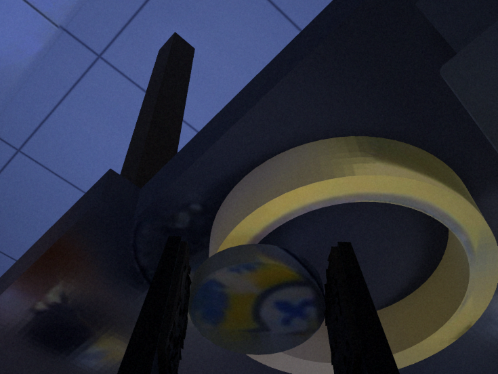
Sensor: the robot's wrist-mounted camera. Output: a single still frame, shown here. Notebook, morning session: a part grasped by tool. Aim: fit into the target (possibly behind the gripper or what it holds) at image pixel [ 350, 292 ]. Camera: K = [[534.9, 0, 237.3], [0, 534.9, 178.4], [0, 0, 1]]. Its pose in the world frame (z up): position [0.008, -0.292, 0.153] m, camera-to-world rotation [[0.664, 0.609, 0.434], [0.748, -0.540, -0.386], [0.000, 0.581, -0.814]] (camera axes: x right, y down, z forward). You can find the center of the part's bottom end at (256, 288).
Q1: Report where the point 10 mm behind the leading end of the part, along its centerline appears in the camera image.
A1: (256, 311)
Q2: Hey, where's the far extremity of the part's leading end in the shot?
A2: (265, 329)
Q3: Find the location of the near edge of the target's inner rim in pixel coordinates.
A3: (345, 202)
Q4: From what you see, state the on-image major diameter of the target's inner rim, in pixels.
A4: 236
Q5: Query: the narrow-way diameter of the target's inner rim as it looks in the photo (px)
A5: 159
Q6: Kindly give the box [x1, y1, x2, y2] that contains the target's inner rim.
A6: [236, 202, 469, 363]
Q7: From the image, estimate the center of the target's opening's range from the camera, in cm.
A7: 19.6 cm
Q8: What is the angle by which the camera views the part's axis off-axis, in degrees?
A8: 47
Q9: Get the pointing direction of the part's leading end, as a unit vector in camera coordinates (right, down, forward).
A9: [0.03, -0.58, 0.81]
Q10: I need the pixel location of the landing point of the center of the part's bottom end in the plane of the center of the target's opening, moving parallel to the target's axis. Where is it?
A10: (256, 277)
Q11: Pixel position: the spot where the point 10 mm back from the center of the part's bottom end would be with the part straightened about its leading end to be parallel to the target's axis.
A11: (257, 311)
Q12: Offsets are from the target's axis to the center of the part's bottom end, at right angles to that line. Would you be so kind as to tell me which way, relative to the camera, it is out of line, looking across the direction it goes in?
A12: Toward the camera
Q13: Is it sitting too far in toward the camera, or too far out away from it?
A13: Too far in toward the camera
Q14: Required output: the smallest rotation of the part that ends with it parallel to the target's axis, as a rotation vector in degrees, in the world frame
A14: [-1, 1, 0]
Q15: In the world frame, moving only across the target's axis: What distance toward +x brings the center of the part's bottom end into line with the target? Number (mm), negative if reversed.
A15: 27.8
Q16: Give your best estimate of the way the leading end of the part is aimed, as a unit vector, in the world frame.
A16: [0.02, 0.03, -1.00]
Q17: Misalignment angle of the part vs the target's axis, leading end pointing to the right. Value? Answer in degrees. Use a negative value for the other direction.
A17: 2
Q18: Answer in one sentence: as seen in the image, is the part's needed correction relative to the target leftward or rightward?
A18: Its needed correction is rightward.
